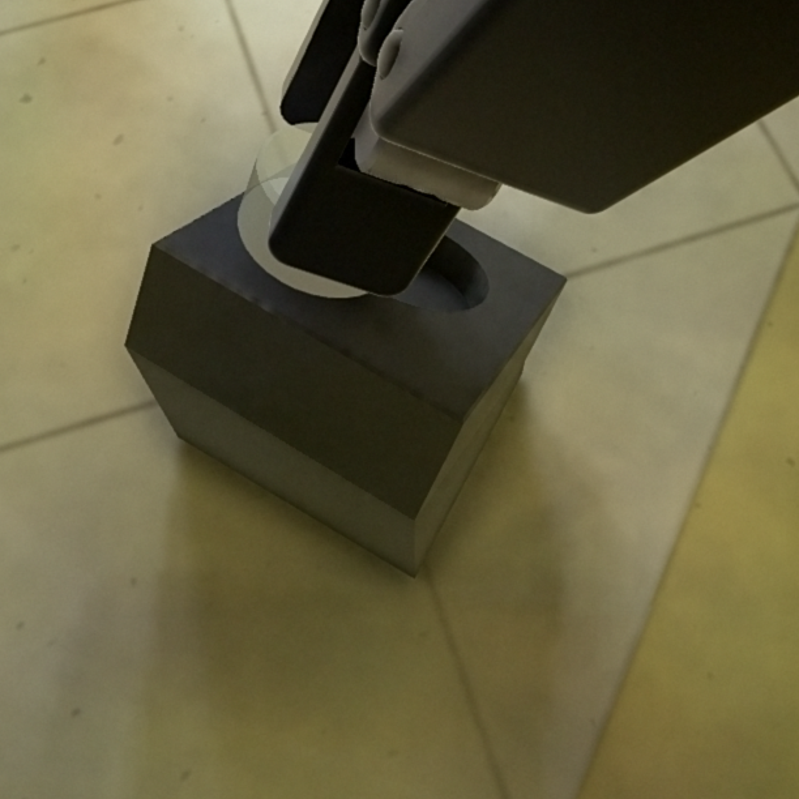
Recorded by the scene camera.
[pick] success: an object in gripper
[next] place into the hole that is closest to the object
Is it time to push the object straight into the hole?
No. Swing the object's back end 2.8° left and 13.2° away from the camera, pivoting on its leading end. Shift the object 16.3 mm right and 15.1 mm away from the camera. Then push it straight in.
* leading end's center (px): [318, 234]
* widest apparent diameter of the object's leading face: 165 px
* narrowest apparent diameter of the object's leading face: 110 px
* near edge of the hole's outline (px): [398, 300]
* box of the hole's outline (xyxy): [332, 213, 489, 311]
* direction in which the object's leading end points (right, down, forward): [-0.33, 0.64, 0.69]
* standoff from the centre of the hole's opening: 6.1 mm
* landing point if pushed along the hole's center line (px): [307, 264]
